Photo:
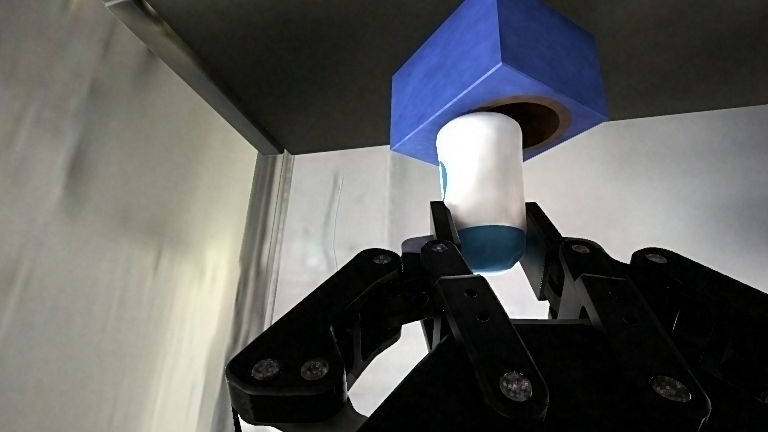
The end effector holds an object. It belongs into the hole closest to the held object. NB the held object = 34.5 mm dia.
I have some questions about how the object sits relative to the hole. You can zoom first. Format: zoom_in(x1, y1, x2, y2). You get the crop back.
zoom_in(360, 60, 600, 300)
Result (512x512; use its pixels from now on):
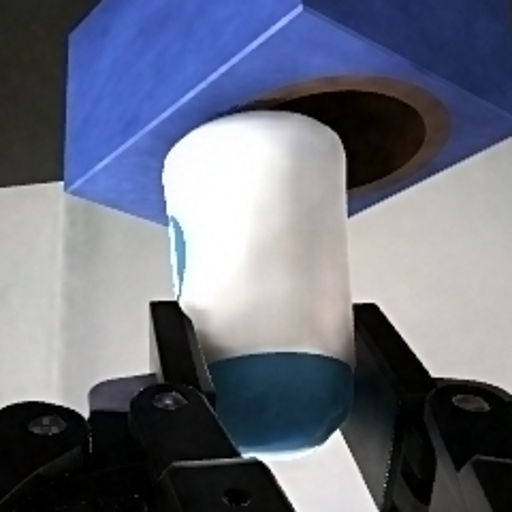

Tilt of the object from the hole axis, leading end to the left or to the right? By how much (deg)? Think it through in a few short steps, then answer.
Leading end at (251, 154)
50 mm back along its center line: (270, 401)
If it were straight, that would be at (263, 400)
The difference has a component of 6.7 px to the right
At about 5.85 px/mm, that's 6.7 / 5.85 = 1.1 mm
Its tail end leans asin(1.1 / 50) = 1° that way, so its leading end points to the left
So: Left, 1°

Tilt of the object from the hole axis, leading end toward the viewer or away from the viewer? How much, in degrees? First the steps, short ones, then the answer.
Leading end at (251, 154)
50 mm back along its center line: (270, 401)
If it were straight, that would be at (263, 400)
The difference has a component of 0.8 px away from the viewer
At about 1.64 px/mm, that's 0.8 / 1.64 = 0.5 mm
Its tail end leans asin(0.5 / 50) = 1° that way, so its leading end points toward the viewer
So: Toward, 1°

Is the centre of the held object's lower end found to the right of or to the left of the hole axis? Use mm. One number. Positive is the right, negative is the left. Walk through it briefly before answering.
Leading end at (251, 154), hole at (324, 147)
Gap along the axis ≈ 2.0 mm
Pushed straight in, it lands at (250, 145)
Its miss has a component of 73.9 px to the left
Scale that way ≈ 5.31 px/mm
Offset = 73.9 / 5.31 = 13.9 mm
So: -13.9

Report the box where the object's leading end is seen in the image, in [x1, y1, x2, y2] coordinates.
[166, 105, 339, 196]

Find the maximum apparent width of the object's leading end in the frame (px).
174 px

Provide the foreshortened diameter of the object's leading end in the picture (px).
89 px

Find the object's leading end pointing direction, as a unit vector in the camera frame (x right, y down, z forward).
[0.01, -0.94, 0.35]

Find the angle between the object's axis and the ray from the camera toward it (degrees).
59°
